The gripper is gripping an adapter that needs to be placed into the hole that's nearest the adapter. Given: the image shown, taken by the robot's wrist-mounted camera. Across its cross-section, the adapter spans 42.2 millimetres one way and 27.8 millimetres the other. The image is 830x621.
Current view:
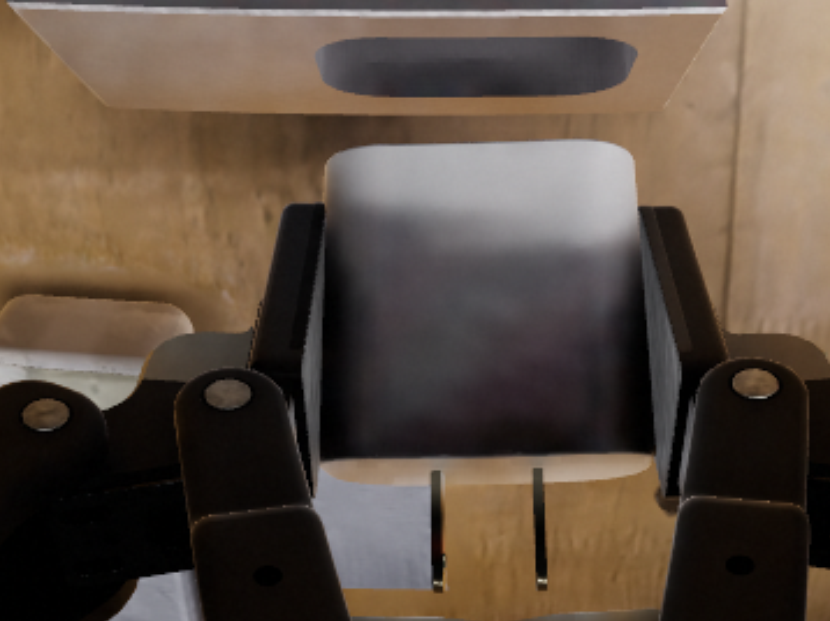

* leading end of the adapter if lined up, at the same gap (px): (477, 168)
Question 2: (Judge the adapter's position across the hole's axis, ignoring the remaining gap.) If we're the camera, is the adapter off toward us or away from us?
away from us
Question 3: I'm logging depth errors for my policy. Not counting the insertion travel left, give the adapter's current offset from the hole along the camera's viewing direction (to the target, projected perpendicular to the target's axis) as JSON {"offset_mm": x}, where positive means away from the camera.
{"offset_mm": 6.5}
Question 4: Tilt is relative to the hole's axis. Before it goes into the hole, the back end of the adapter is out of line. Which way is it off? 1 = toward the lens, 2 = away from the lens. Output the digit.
1
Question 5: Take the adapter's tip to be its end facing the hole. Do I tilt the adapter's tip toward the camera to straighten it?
Yes.
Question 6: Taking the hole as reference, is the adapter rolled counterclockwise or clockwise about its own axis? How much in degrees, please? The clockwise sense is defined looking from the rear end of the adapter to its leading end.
counterclockwise, 3.4°
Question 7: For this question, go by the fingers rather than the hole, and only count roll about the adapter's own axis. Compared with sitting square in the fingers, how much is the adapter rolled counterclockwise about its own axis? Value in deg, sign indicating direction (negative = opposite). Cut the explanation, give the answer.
3.7
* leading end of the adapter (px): (480, 178)
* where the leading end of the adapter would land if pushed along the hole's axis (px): (478, 82)
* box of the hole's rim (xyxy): [316, 36, 637, 97]
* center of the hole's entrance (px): (475, 69)
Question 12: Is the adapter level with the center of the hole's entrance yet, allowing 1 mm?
no
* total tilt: 9.9°
